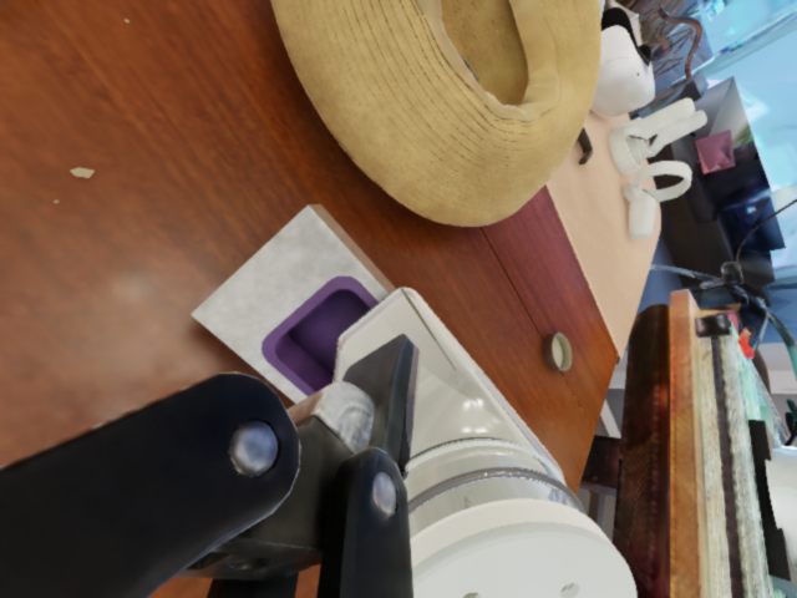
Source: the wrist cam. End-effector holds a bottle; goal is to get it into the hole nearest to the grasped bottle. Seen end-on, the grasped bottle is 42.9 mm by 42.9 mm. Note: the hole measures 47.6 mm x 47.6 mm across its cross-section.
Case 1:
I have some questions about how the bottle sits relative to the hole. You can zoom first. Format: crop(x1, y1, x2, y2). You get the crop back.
crop(220, 108, 710, 598)
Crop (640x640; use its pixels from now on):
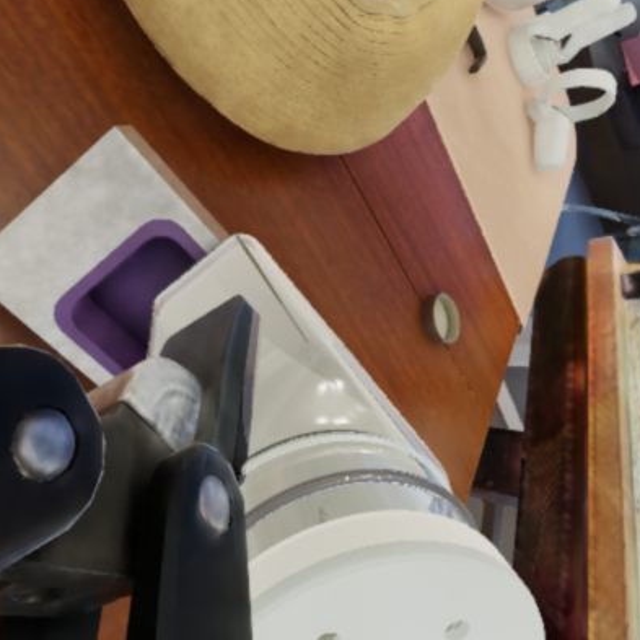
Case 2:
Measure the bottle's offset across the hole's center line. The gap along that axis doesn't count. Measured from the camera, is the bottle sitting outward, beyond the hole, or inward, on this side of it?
Inward
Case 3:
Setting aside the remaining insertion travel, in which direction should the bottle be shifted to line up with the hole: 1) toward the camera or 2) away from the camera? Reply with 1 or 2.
2
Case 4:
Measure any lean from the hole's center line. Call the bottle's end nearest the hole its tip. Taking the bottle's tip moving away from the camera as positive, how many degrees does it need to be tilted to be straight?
-2°
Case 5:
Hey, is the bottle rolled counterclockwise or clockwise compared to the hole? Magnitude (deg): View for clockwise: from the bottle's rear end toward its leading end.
Clockwise, 2°
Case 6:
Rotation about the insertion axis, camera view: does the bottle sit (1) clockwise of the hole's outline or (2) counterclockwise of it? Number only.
1
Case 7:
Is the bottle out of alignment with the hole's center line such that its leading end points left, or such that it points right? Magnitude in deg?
Left, 3°
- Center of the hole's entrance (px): (159, 318)
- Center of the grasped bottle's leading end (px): (232, 307)
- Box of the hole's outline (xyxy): [60, 225, 253, 399]
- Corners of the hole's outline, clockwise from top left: (60, 314), (163, 225), (253, 322), (156, 399)
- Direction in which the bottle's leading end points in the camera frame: [-0.14, -0.26, 0.96]
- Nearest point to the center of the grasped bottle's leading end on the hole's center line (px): (158, 322)
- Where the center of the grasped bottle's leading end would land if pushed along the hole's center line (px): (231, 303)
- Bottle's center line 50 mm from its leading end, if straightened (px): (250, 401)
